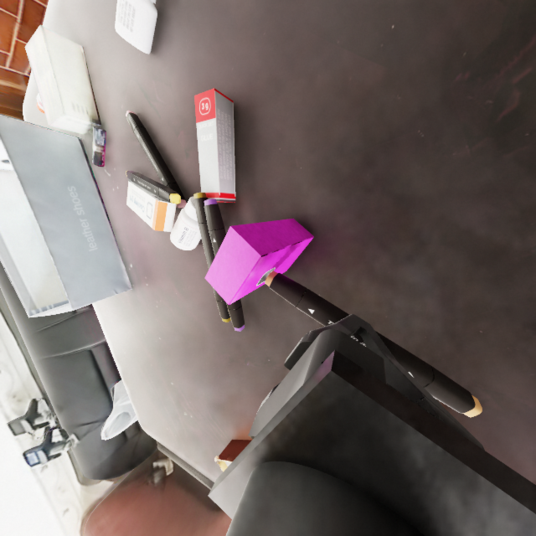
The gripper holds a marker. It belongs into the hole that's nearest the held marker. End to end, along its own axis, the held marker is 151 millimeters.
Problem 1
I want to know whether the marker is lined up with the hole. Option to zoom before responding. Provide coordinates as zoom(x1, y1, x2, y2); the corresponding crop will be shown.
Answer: zoom(230, 230, 330, 330)
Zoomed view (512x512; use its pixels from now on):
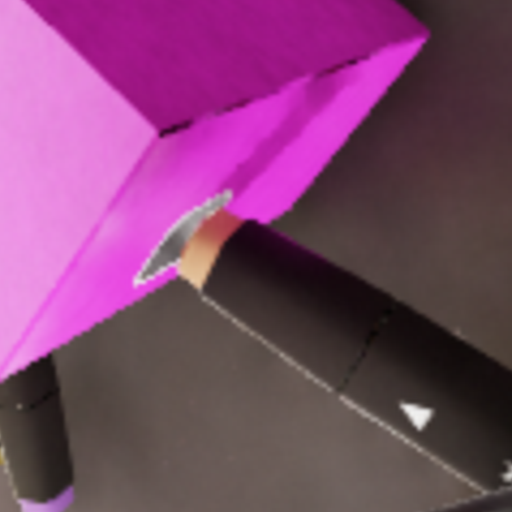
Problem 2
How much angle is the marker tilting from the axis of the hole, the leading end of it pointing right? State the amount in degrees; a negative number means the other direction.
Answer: -12
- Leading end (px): (197,237)
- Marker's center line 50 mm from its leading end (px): (488,425)
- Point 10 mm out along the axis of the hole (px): (228,283)
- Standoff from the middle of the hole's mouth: 1.8 mm
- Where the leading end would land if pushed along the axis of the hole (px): (189,229)
